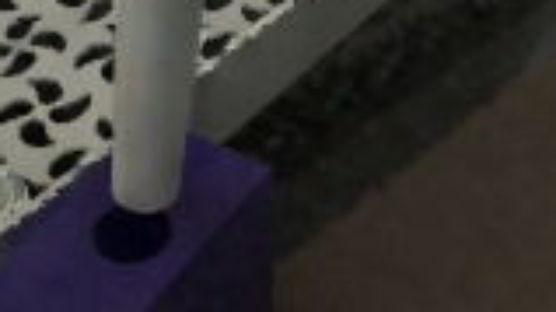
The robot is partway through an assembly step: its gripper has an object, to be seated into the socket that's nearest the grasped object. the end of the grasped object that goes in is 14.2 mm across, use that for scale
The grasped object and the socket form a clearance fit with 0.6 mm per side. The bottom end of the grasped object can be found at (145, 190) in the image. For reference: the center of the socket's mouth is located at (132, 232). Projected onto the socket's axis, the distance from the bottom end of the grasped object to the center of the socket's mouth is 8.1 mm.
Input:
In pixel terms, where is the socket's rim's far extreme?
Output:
(130, 202)
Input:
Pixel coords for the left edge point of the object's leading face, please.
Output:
(110, 192)
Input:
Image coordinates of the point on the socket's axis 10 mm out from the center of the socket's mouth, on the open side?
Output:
(129, 193)
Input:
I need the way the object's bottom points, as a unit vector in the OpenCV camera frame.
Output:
[-0.14, 0.85, 0.50]
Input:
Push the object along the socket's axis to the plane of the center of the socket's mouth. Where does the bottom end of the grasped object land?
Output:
(147, 221)
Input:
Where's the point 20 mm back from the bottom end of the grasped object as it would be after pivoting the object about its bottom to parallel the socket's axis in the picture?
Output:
(140, 109)
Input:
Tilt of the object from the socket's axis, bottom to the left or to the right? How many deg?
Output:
left, 6 degrees
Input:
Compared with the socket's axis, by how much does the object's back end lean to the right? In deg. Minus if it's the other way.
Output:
6
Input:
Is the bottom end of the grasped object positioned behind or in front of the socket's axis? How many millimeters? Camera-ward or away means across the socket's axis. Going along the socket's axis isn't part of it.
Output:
behind, 2.3 mm
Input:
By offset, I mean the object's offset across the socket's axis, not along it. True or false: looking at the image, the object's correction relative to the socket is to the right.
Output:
False
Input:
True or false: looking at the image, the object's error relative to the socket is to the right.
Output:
True
